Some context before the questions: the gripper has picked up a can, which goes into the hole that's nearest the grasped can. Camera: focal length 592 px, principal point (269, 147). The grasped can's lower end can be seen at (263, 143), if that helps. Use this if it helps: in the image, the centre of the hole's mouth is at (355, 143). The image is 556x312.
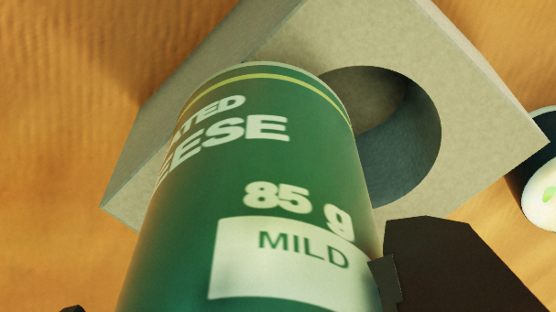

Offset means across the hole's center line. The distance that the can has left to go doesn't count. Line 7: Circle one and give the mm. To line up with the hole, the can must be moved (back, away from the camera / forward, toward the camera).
Back, away from the camera, 7 mm
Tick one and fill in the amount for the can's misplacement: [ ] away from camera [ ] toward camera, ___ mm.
Toward camera, 7 mm
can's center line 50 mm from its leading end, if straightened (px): (259, 310)
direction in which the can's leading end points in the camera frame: [0.01, -0.48, 0.88]
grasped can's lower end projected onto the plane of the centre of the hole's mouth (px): (264, 128)
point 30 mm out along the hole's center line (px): (374, 222)
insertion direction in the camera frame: [0.00, -0.52, 0.85]
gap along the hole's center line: 7 mm
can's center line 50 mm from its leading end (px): (258, 299)
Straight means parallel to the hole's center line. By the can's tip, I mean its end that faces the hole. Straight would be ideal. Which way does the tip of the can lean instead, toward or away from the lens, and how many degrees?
Away from the lens, 2.7°
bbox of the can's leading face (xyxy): [174, 60, 351, 216]
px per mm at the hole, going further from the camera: 3.6
